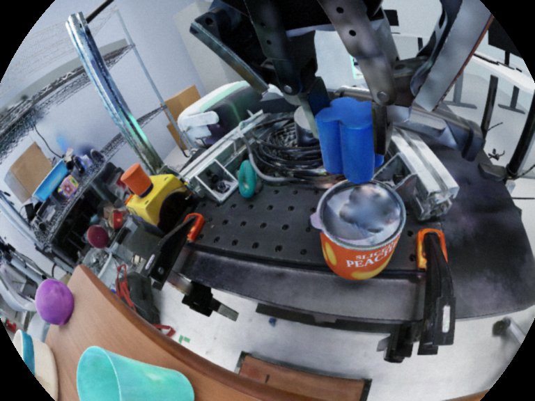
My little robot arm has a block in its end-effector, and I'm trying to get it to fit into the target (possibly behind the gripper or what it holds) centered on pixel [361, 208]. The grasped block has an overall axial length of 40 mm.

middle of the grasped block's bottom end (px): (354, 162)
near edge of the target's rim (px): (358, 245)
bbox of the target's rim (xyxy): [321, 180, 400, 245]
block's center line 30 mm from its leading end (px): (351, 124)
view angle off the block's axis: 50°
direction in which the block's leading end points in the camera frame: [0.31, 0.64, 0.70]
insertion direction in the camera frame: [0.29, 0.66, 0.69]
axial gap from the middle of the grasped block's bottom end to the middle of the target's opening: 23 mm
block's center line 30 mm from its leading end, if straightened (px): (352, 123)
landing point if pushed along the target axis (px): (354, 185)
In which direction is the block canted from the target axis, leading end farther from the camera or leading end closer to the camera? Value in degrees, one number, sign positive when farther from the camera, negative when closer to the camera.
+2
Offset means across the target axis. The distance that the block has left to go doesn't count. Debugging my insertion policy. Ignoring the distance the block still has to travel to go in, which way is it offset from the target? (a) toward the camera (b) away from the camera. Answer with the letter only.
b
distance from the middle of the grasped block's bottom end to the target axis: 24 mm
